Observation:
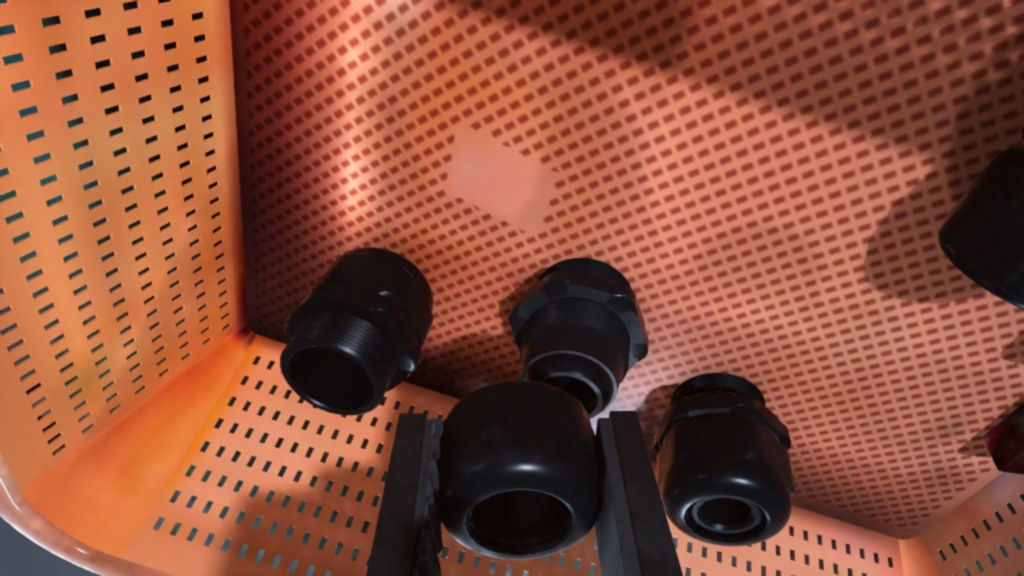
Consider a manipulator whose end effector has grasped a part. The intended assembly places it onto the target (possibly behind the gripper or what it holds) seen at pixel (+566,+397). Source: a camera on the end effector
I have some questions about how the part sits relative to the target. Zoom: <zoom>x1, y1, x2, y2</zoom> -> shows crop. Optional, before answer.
<zoom>370, 280, 630, 540</zoom>
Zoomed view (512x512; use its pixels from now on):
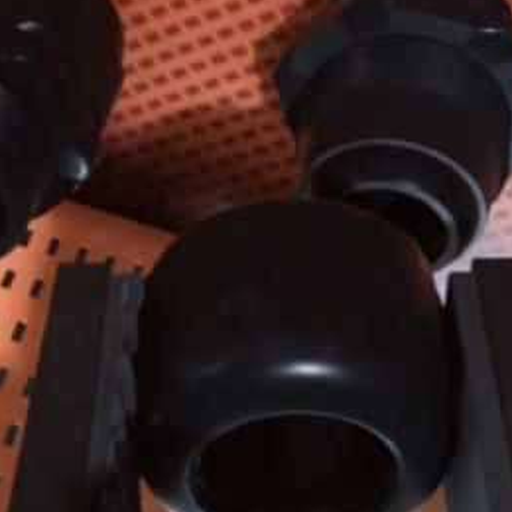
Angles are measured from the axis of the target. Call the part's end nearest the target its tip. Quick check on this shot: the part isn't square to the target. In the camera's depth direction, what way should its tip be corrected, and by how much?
Toward the camera, 4°
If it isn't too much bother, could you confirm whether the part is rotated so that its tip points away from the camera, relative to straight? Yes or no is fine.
Yes
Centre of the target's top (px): [387, 232]
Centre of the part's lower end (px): [290, 300]
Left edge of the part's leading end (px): [144, 291]
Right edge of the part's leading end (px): [433, 309]
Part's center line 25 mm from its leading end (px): [296, 468]
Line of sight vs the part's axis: 49 degrees
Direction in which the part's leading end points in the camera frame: [-0.02, -0.58, 0.81]
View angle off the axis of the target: 48 degrees
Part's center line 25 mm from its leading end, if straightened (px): [249, 470]
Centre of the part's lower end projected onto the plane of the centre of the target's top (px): [311, 212]
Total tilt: 13 degrees
